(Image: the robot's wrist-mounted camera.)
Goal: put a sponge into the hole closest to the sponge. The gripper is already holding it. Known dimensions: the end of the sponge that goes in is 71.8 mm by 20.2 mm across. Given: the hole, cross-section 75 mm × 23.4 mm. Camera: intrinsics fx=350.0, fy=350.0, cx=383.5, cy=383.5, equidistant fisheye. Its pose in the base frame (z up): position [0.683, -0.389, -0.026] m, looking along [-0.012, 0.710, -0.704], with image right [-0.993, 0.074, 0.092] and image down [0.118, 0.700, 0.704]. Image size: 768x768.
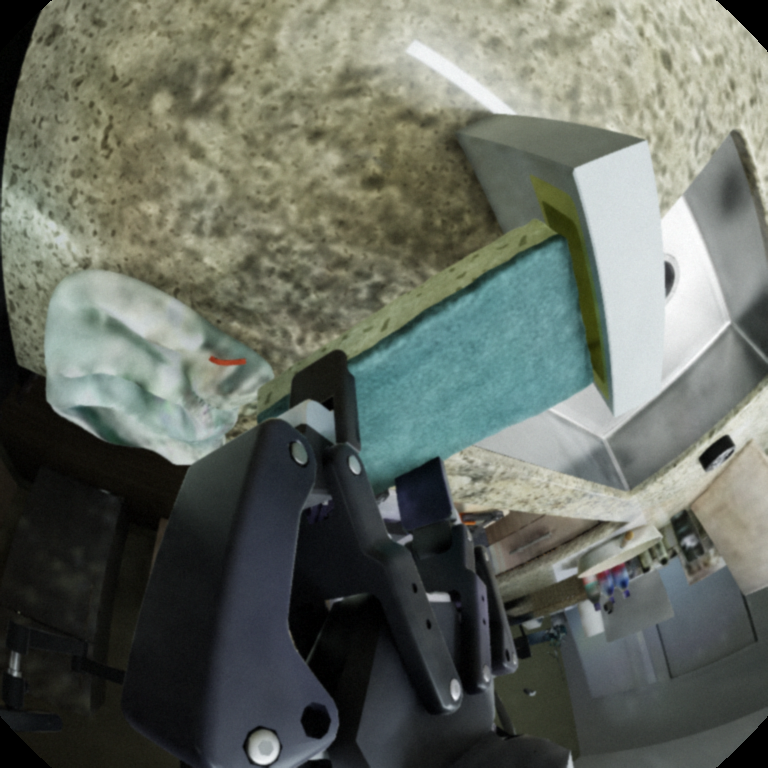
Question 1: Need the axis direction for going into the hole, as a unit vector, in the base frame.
[-0.89, -0.46, 0.00]

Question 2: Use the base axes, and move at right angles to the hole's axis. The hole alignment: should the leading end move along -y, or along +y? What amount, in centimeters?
-y, 0.25 cm

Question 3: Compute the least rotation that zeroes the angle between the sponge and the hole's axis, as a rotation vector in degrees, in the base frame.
[-2, 3, -1]

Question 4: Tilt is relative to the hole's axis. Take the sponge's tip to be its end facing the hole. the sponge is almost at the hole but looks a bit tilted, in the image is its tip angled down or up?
its tip is angled up.

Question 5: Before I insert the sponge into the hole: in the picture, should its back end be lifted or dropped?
Lifted

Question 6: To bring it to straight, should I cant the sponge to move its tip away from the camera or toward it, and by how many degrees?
Tip toward the camera, 2°

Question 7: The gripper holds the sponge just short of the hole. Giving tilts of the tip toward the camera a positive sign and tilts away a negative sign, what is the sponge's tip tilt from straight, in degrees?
-2°

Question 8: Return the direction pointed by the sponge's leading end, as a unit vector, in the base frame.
[-0.88, -0.47, -0.07]

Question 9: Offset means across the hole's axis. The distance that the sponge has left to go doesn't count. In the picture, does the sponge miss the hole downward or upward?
It misses downward in the picture.
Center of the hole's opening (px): (580, 301)
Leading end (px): (574, 306)
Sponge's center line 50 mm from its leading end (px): (457, 372)
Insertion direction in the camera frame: [0.85, -0.43, -0.31]
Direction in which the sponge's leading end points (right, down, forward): [0.84, -0.48, -0.27]
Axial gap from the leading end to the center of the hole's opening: 0.20 cm
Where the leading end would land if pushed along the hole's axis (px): (579, 304)
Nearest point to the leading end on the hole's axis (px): (575, 303)
